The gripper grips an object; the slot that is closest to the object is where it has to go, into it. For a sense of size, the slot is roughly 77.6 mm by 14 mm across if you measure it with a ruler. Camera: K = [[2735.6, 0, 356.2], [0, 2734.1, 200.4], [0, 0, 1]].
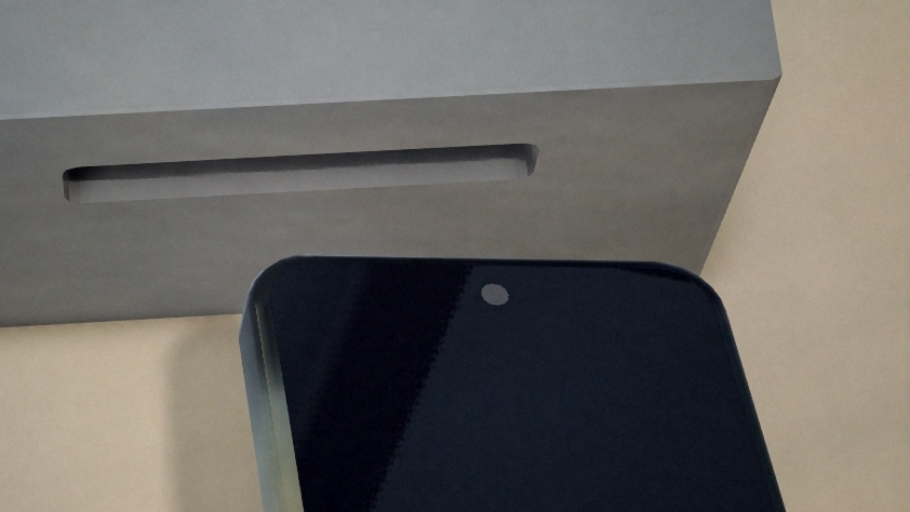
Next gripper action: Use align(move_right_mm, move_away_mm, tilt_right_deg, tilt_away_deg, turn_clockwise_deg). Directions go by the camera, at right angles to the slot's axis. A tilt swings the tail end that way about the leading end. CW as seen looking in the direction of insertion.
align(-26.2, 5.8, -4, 17, -10)
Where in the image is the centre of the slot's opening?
[301, 173]
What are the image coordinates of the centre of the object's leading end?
[475, 278]
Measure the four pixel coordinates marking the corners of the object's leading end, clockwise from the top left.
[273, 248], [687, 257], [665, 306], [259, 300]
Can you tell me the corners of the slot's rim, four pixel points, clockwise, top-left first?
[60, 167], [541, 141], [532, 178], [65, 204]
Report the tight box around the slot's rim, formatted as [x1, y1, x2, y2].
[60, 141, 541, 204]
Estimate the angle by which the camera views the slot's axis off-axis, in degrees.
65.0 degrees
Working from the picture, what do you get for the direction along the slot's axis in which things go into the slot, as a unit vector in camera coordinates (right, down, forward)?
[-0.08, -0.91, 0.41]
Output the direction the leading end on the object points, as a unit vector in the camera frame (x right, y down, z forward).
[-0.14, -0.74, 0.65]
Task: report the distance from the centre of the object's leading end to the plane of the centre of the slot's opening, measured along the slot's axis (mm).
23.8 mm
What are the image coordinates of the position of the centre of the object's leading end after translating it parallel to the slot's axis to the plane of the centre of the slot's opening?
[460, 142]
